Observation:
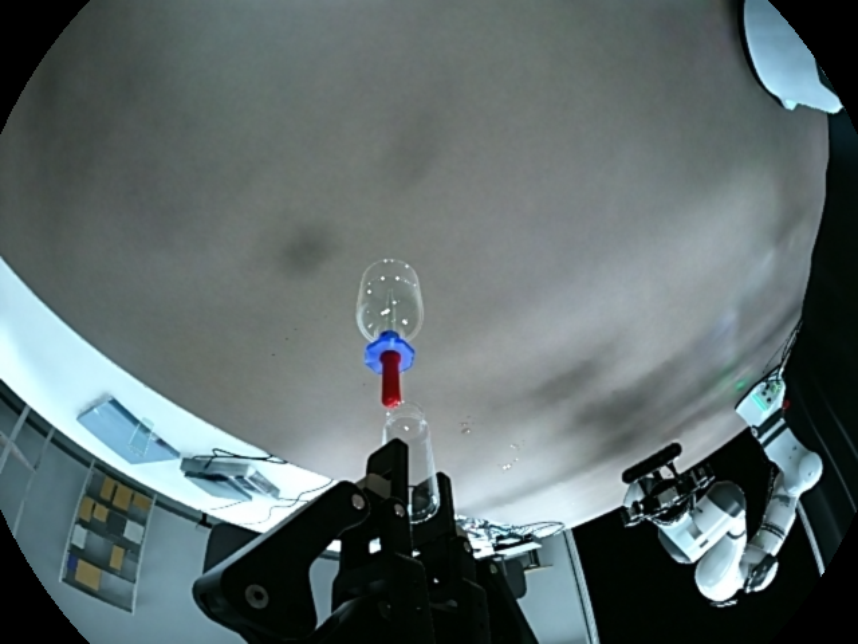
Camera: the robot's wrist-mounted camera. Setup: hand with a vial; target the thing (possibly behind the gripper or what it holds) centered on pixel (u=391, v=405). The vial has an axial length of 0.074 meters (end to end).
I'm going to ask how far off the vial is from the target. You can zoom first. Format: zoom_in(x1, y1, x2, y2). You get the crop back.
zoom_in(350, 340, 490, 480)
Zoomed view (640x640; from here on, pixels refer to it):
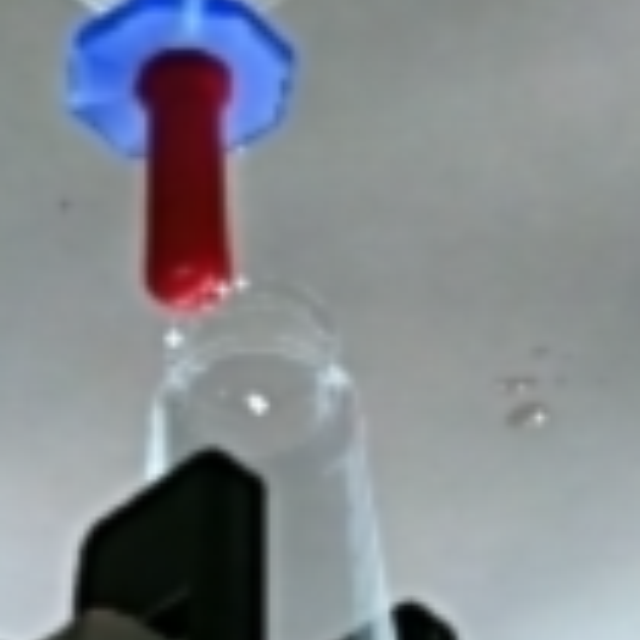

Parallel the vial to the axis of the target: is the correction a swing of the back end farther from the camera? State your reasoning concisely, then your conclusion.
If it were straight, the vial would be seen about 56° from end-on
It's seen about 35° from end-on
Its back end leans 56 - 35 = 21° closer to the camera, so its leading end points farther from the camera
Answer: Yes

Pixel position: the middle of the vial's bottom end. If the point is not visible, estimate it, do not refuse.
(253, 341)

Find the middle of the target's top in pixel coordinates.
(188, 301)

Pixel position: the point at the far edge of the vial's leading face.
(254, 408)

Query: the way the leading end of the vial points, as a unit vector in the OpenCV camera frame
[-0.08, -0.31, 0.95]

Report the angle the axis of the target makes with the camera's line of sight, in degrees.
55°

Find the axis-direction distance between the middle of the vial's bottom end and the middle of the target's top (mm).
7.3 mm
